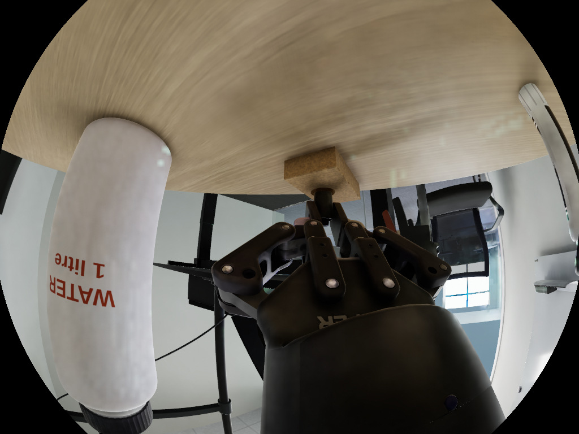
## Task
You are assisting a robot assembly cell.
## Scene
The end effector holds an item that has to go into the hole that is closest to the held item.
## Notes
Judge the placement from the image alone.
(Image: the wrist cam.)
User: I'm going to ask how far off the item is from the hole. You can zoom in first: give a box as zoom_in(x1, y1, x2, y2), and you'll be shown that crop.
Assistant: zoom_in(280, 130, 380, 230)
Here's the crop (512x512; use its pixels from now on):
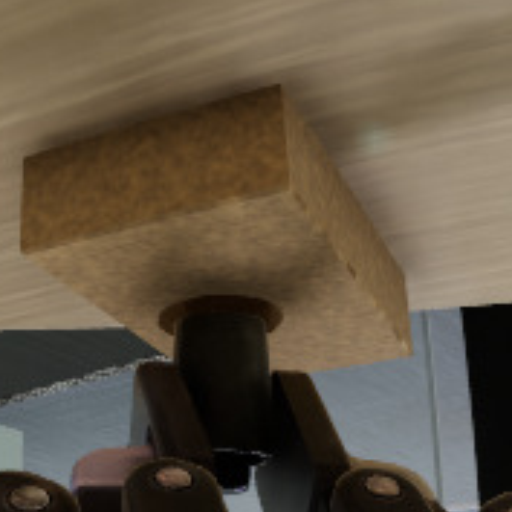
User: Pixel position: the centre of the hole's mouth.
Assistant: (220, 320)
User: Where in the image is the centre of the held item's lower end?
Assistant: (220, 324)
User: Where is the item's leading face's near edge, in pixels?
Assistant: (219, 310)
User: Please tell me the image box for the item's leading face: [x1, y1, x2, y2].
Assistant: [174, 310, 266, 337]
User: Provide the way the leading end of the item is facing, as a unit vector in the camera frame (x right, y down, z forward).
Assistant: [0.04, -0.98, 0.18]
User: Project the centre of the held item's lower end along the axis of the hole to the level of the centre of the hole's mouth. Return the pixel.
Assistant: (219, 297)
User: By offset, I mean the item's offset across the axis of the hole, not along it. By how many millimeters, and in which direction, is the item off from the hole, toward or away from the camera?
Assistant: 10.3 mm toward the camera
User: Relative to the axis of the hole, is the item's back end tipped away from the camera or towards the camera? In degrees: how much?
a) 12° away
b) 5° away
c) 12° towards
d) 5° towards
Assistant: b
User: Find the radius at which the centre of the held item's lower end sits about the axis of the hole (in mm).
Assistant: 10.3 mm
